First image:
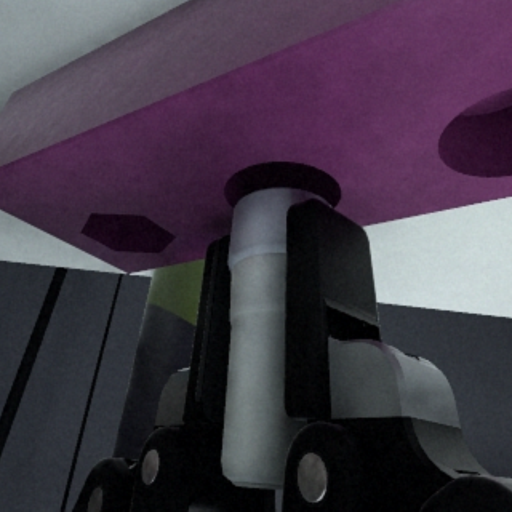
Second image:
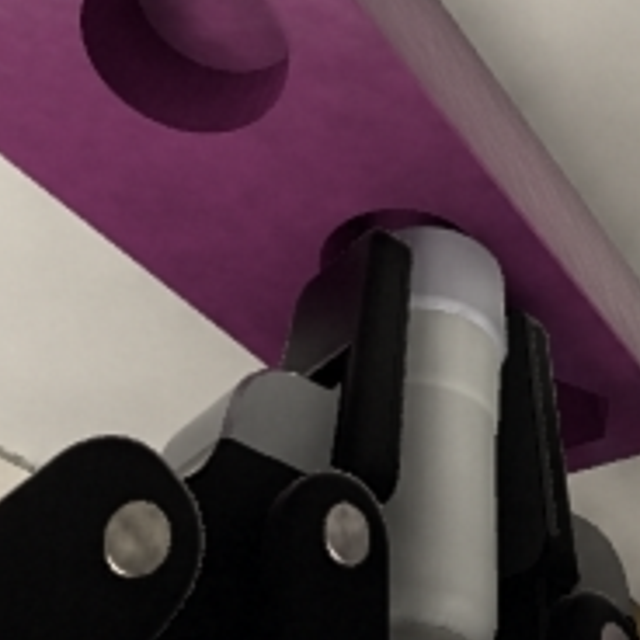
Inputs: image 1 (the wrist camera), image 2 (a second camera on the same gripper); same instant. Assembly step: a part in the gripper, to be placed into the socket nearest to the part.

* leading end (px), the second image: (426, 279)
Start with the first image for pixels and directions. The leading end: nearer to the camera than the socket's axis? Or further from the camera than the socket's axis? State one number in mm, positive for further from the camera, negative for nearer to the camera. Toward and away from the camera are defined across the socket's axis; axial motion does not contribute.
5
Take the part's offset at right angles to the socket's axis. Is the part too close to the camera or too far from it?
Too far
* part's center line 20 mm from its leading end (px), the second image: (421, 385)
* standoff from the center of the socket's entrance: 3 mm
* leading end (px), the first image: (283, 214)
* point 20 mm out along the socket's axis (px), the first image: (280, 276)
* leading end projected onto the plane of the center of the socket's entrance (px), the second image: (427, 267)
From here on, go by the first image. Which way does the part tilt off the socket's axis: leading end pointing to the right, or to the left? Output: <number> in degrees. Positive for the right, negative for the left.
1
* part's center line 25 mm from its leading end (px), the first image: (280, 320)
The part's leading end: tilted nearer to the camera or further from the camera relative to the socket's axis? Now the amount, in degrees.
0°
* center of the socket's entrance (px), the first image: (282, 195)
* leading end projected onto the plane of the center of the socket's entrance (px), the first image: (284, 205)
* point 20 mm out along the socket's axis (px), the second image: (392, 372)
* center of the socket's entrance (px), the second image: (401, 270)
